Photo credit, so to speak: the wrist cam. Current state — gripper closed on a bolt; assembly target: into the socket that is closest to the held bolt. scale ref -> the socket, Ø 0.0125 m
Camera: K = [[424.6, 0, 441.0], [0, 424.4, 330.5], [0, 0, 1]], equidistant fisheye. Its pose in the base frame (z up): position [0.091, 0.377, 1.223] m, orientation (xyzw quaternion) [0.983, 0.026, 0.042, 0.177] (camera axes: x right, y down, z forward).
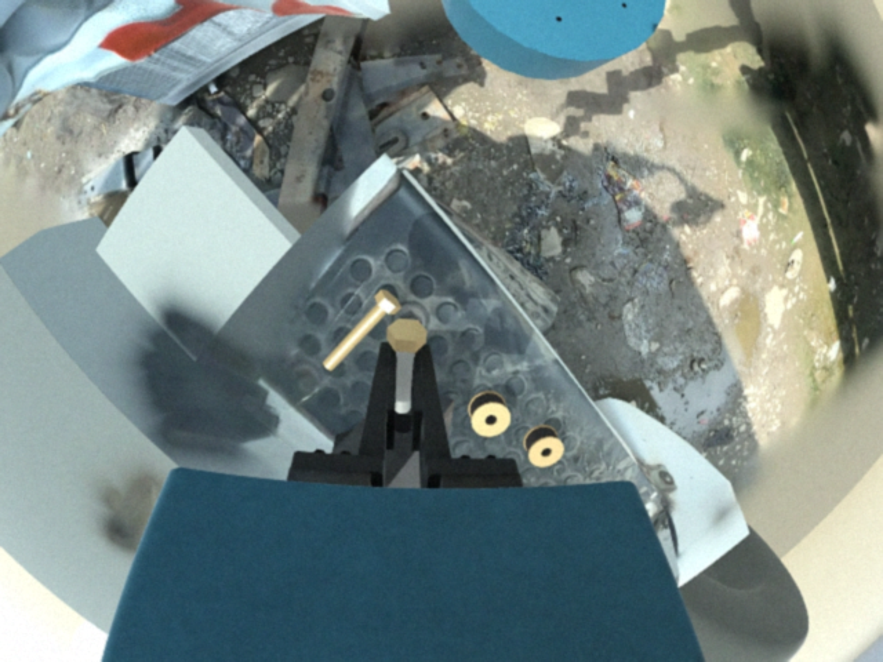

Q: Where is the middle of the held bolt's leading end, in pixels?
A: (402, 407)

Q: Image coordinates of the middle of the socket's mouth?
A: (402, 423)

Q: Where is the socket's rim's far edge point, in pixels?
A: (403, 413)

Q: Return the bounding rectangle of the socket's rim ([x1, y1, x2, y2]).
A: [390, 413, 415, 433]

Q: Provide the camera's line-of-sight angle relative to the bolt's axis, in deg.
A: 42°

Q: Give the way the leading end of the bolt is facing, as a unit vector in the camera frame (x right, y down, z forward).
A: [-0.10, 0.79, 0.60]

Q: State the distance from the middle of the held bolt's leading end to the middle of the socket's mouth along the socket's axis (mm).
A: 13 mm

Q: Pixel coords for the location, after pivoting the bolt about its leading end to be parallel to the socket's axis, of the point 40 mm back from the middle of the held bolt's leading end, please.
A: (404, 341)

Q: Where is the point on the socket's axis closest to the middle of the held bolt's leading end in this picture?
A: (403, 404)

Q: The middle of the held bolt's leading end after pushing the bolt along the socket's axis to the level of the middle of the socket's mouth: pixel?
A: (401, 425)

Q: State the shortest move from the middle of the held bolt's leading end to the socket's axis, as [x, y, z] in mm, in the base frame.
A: [0.7, 0.5, -1.7]

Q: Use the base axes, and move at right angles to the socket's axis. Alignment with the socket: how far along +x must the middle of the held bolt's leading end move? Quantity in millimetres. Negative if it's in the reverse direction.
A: 1

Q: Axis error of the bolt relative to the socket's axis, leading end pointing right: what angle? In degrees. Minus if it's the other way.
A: -1

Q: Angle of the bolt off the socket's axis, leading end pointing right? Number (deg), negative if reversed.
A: -1

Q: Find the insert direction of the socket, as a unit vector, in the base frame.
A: [0.00, -0.95, -0.30]
